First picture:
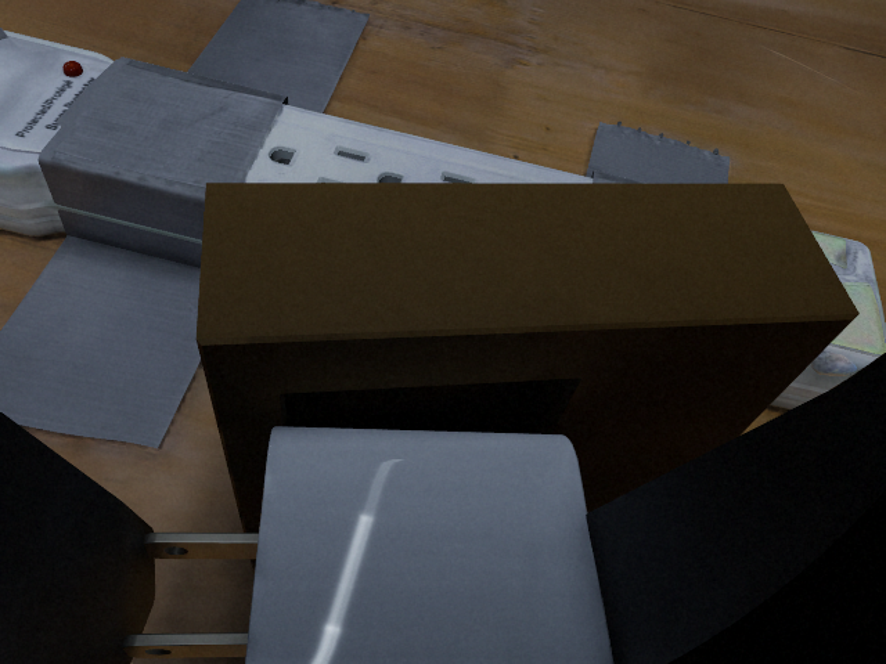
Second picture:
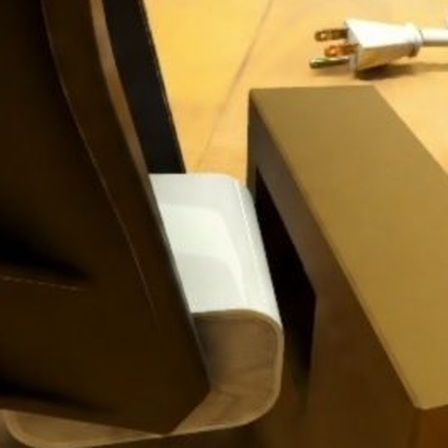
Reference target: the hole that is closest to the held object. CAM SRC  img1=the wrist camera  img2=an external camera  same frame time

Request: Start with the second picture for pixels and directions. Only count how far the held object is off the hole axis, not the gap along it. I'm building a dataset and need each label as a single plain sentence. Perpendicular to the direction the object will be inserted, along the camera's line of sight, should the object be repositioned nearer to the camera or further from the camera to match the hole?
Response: It should be repositioned nearer to the camera.
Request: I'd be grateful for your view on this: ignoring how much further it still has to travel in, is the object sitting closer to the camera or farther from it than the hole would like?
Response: farther
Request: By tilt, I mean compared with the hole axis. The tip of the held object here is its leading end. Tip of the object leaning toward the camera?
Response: Yes
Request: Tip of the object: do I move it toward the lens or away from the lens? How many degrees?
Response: Away from the lens, 4°
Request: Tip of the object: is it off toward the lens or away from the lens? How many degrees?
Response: Toward the lens, 4°
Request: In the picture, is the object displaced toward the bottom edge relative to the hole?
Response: Yes
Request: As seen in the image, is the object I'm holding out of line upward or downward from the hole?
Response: downward
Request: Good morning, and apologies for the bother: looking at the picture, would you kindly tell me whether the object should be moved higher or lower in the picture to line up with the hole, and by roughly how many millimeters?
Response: Higher, by 0.8 mm
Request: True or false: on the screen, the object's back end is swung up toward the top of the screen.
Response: True
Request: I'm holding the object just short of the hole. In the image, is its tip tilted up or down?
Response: Down
